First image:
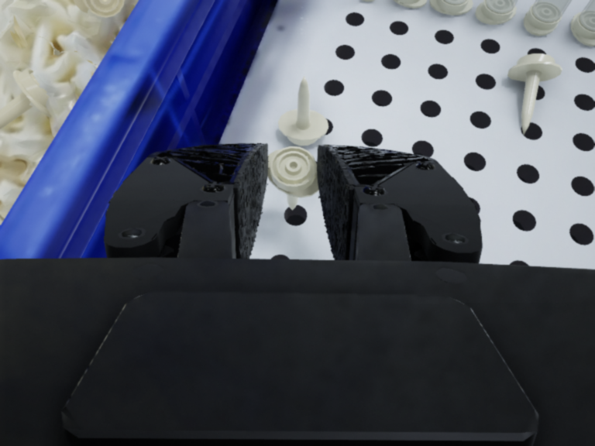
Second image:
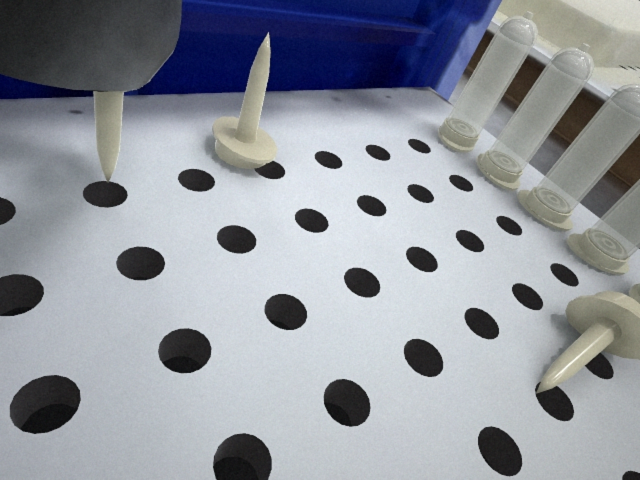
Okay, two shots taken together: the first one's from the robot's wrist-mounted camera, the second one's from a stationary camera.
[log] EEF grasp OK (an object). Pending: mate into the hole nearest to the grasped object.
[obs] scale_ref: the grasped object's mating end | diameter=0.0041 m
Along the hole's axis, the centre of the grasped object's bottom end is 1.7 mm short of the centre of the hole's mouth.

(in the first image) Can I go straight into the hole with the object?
Yes. It's lined up and straight, so push it straight in.
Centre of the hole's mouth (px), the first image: (295, 215)
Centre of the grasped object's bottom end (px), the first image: (292, 210)
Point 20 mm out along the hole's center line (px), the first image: (295, 194)
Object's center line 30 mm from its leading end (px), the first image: (293, 176)
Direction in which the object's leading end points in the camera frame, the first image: [-0.02, 0.40, 0.92]
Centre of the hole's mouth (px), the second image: (105, 193)
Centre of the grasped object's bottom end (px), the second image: (108, 183)
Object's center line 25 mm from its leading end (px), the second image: (108, 94)
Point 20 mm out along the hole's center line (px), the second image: (104, 125)
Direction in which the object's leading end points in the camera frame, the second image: [-0.32, 0.68, 0.66]
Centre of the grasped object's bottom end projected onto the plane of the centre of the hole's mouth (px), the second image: (108, 188)
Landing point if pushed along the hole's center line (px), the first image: (292, 211)
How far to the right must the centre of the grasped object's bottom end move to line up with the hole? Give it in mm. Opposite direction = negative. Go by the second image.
-0.6
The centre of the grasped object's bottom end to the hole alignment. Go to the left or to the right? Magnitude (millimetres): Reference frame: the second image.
Left, 0.6 mm
